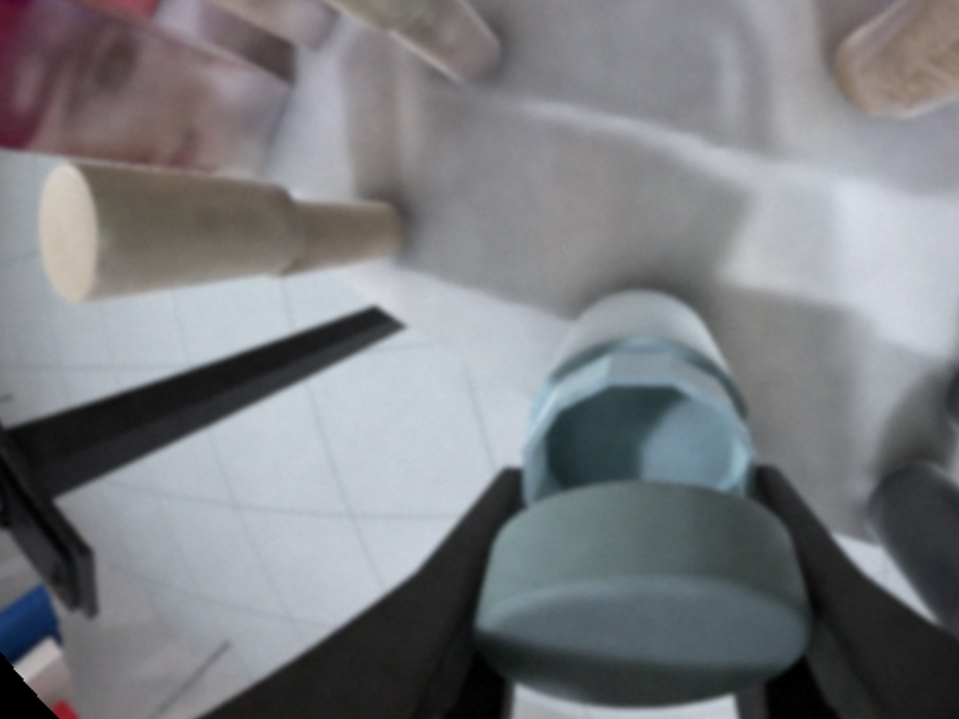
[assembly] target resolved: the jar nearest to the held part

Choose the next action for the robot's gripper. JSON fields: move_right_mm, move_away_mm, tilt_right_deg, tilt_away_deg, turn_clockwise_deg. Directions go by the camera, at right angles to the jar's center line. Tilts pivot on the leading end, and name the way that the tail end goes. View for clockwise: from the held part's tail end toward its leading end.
{"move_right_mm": -0.5, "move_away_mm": -9.8, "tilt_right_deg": -1, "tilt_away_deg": -18, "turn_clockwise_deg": 0}
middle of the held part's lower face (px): (642, 569)
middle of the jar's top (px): (638, 482)
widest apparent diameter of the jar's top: 235 px
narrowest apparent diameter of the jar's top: 195 px
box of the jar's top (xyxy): [522, 375, 756, 570]
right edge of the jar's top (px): (756, 476)
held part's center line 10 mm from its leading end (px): (643, 627)
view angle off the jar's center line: 29°
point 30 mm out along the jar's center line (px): (638, 612)
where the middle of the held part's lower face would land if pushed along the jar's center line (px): (642, 533)
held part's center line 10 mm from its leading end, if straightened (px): (642, 613)
